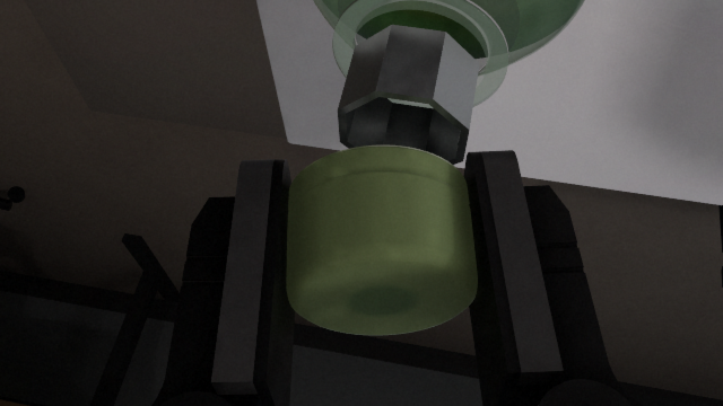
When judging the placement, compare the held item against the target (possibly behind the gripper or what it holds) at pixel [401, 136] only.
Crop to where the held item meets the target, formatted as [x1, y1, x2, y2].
[180, 0, 520, 340]
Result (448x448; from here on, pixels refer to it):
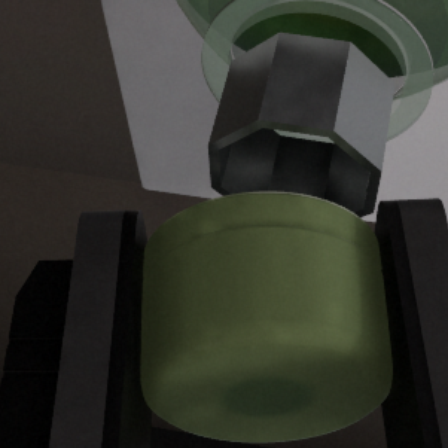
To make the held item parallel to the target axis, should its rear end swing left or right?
Left
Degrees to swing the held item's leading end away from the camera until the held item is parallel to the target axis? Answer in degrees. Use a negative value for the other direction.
-4
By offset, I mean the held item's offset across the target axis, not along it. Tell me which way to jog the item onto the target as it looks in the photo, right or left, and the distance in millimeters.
Right, 2 millimeters
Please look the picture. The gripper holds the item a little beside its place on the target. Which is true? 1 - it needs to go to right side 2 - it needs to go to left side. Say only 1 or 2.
1
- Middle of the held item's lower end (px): (261, 264)
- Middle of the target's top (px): (292, 180)
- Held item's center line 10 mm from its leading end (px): (264, 335)
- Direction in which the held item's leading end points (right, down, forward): [-0.03, -0.84, 0.55]
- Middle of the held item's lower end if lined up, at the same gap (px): (274, 267)
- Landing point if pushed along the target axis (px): (280, 177)
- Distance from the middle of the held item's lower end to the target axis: 2 mm
